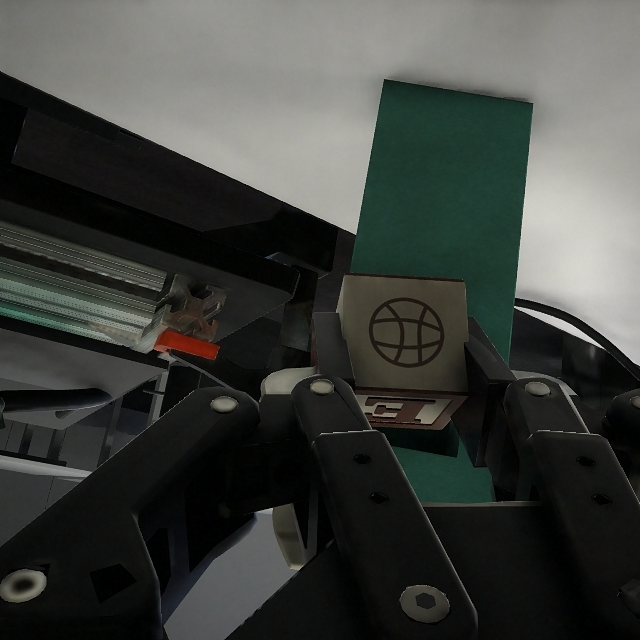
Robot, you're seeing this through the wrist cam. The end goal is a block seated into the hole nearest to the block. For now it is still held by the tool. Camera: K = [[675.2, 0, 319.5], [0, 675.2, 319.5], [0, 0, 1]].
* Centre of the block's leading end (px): (385,374)
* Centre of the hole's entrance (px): (410,394)
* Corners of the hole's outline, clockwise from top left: (365,335), (469,353), (457,458), (348,438)
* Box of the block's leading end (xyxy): [330, 321, 441, 430]
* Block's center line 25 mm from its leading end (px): (402,339)
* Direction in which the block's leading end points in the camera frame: [-0.07, 0.41, 0.91]
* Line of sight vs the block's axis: 22°
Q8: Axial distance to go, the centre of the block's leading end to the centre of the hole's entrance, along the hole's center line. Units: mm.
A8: Hard to tell when looking along the axis: about 5 to 25 mm. A look from the side would settle it.
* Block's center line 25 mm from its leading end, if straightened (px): (397,349)
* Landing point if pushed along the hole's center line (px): (381,384)
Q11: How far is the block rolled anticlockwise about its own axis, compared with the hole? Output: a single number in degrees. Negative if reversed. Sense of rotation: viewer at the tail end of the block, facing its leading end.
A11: 8
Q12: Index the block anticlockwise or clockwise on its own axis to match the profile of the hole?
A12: Clockwise
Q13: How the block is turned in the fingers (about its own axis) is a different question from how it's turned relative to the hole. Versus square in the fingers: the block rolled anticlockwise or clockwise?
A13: Clockwise
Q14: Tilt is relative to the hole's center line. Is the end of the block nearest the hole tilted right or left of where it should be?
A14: left
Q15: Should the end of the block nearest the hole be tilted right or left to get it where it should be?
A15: right
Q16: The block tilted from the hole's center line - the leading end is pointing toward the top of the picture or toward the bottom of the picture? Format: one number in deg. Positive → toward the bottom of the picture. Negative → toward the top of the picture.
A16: 6
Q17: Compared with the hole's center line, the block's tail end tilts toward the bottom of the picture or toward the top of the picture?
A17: Up
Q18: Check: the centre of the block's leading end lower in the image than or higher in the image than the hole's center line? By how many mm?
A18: Higher, 3 mm
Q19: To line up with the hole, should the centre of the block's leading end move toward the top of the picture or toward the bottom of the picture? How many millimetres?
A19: Down, 3 mm
